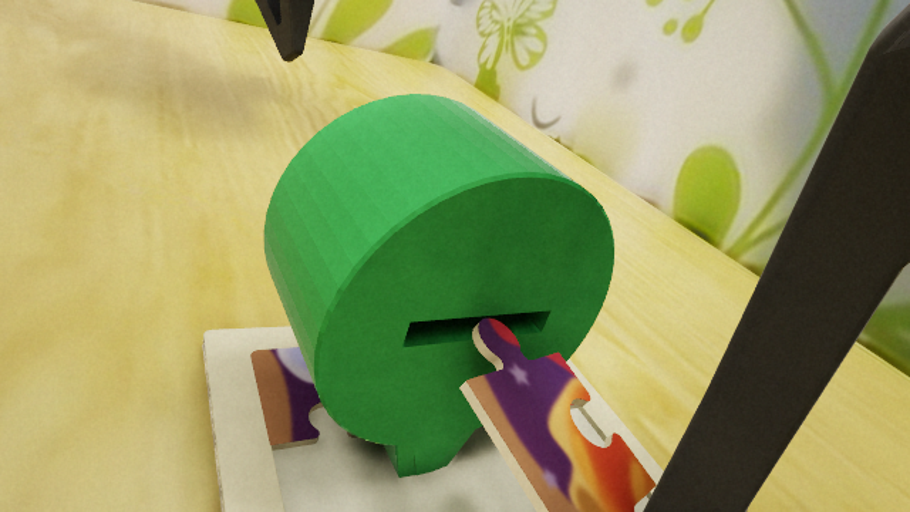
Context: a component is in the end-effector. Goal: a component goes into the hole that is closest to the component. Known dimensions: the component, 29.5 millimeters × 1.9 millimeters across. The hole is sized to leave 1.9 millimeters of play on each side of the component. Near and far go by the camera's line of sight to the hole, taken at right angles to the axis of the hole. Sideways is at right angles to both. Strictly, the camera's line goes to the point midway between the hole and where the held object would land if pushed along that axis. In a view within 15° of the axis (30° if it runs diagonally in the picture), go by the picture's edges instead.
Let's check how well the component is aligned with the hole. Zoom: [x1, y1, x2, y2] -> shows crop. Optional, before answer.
[300, 152, 660, 512]
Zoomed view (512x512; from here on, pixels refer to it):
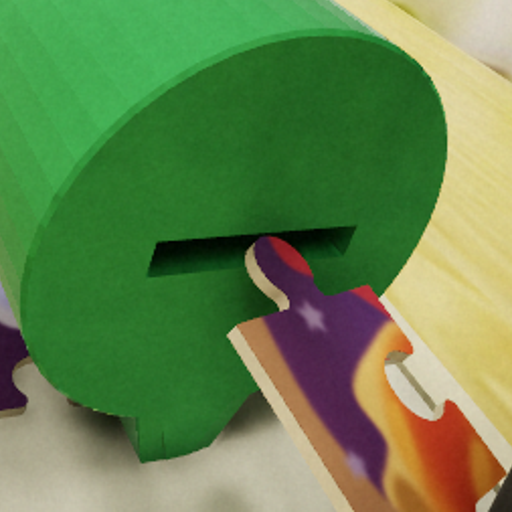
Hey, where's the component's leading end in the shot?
[259, 240]
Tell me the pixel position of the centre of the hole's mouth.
[259, 249]
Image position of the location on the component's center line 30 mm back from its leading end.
[399, 444]
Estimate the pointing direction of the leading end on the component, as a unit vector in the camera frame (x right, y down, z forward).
[-0.52, -0.74, 0.42]
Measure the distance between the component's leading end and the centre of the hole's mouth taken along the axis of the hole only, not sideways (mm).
1.5 mm
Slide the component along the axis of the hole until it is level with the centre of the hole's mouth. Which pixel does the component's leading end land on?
[254, 234]
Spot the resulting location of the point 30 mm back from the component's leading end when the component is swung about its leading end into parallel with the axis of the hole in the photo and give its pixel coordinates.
[400, 416]
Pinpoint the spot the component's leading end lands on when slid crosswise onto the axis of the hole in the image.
[264, 256]
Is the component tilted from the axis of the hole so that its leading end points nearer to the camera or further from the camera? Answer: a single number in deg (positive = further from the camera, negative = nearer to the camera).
-20
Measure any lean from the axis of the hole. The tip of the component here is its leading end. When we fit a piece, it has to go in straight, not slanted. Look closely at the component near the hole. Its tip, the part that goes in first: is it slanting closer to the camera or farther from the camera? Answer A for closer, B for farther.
A
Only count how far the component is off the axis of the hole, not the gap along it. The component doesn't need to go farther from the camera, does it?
Yes, it does.
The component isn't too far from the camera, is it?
No, it isn't.
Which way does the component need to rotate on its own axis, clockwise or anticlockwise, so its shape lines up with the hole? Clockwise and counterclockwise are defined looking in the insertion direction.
anticlockwise
